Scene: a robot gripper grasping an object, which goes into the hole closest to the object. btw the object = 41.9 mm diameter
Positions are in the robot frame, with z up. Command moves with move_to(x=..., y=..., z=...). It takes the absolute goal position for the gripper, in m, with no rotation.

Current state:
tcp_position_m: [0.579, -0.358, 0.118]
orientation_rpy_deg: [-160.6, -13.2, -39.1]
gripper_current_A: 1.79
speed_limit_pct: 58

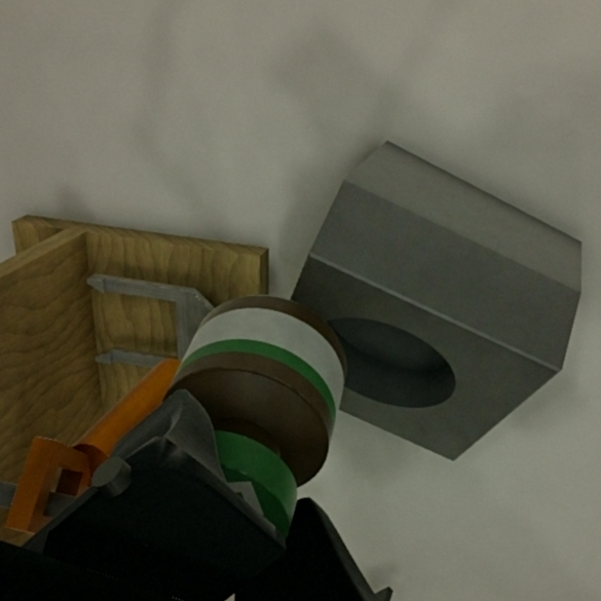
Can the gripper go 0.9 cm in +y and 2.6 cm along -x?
move_to(x=0.553, y=-0.349, z=0.118)

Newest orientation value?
[-160.6, -13.2, -39.1]
